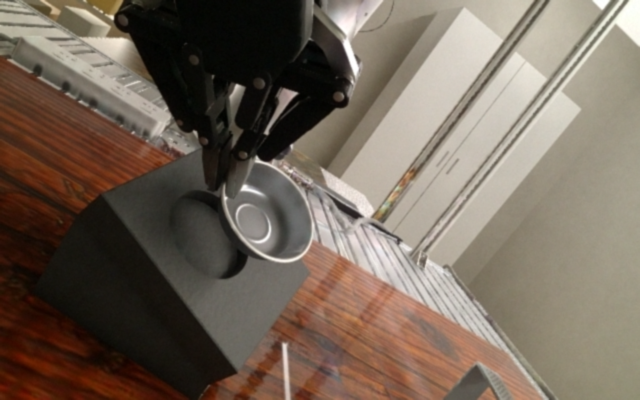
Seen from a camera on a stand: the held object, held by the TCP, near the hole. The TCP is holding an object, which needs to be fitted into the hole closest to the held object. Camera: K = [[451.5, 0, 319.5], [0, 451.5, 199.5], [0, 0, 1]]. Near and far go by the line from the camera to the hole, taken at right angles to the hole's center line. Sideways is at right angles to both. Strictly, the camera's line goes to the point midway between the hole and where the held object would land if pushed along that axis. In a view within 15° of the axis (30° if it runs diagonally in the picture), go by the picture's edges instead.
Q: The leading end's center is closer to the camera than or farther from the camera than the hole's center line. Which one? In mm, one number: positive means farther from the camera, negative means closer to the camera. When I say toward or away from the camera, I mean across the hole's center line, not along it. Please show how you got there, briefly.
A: Leading end at [251, 222], hole at [211, 233]
Gap along the axis ≈ 27.9 mm
Pushed straight in, it lands at [225, 238]
Its miss has a component of 8.5 px farther from the camera
Scale that way ≈ 0.97 px/mm
Offset = 8.5 / 0.97 = 8.8 mm
Answer: 8.8

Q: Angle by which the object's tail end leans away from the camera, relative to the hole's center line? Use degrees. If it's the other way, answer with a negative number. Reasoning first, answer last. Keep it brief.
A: If it were straight, the object would be seen about 52° from end-on
It's seen about 46° from end-on
Its tail end leans 52 - 46 = 6° closer to the camera, so its leading end points farther from the camera
Answer: -6
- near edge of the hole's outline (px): [180, 252]
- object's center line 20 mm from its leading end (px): [269, 209]
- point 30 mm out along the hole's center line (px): [239, 214]
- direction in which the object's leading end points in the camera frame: [-0.68, 0.45, 0.58]
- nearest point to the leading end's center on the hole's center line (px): [237, 215]
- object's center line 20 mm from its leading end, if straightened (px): [271, 209]
